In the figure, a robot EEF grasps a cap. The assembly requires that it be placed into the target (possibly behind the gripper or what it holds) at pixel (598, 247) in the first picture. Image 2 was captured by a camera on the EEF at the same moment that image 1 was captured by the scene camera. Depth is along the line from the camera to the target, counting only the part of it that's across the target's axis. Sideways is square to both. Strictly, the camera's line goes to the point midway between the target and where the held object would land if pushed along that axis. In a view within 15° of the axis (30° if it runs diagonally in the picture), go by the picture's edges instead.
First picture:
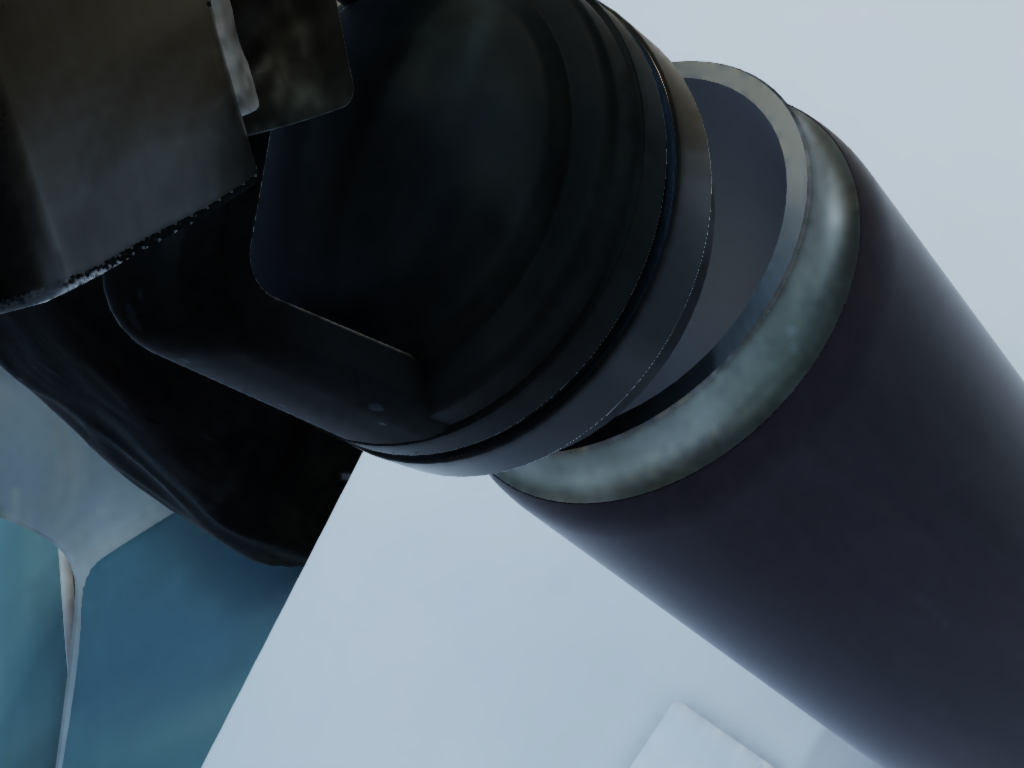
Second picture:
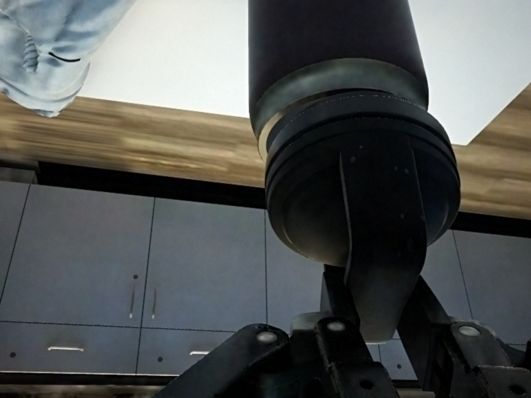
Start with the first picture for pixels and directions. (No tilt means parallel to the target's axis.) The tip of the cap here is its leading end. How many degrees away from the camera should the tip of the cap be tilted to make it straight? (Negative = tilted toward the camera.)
-11°
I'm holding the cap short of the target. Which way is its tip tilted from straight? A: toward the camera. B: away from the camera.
B
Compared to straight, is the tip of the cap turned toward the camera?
No
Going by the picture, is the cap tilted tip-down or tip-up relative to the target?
tip-up
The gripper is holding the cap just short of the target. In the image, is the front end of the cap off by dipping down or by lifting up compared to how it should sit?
up
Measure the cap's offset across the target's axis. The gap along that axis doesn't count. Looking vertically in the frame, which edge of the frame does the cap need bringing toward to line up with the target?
The top edge
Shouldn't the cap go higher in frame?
Yes
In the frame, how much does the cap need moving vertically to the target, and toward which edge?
9 mm, toward the top edge
